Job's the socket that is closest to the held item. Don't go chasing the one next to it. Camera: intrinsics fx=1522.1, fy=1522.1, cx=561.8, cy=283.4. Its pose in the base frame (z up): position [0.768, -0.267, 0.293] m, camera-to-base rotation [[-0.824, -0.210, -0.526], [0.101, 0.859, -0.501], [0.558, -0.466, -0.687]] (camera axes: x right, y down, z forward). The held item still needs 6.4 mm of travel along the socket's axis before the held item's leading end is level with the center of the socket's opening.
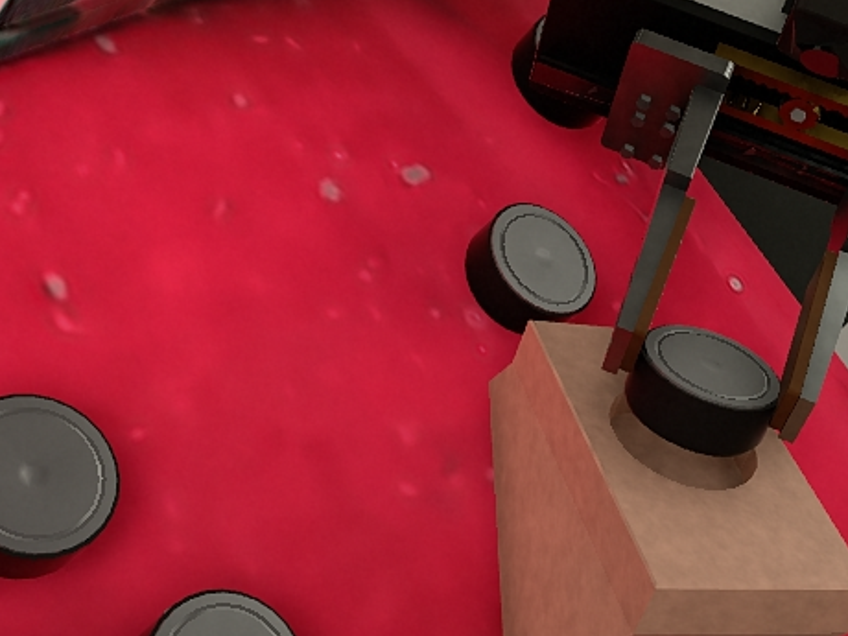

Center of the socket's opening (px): (683, 436)
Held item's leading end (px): (691, 413)
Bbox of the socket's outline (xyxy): [609, 385, 757, 490]
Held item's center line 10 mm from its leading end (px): (706, 378)
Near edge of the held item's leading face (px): (675, 447)
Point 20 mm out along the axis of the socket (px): (714, 369)
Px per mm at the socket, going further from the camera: 2.3
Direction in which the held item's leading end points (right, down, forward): [-0.31, 0.85, 0.43]
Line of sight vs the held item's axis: 62°
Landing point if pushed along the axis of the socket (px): (682, 434)
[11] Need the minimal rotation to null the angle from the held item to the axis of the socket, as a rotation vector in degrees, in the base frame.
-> [-4, 1, 1]
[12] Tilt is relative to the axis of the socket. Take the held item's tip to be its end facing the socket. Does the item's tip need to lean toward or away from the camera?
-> It needs to lean away from the camera.
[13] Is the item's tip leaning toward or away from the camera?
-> It's leaning toward the camera.
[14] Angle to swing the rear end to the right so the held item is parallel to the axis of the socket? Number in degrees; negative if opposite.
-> 2
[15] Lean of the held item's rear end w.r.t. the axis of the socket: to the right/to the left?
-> Left
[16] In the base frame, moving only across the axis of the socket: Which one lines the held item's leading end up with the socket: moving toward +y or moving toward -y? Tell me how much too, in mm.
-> 0.5 mm +y
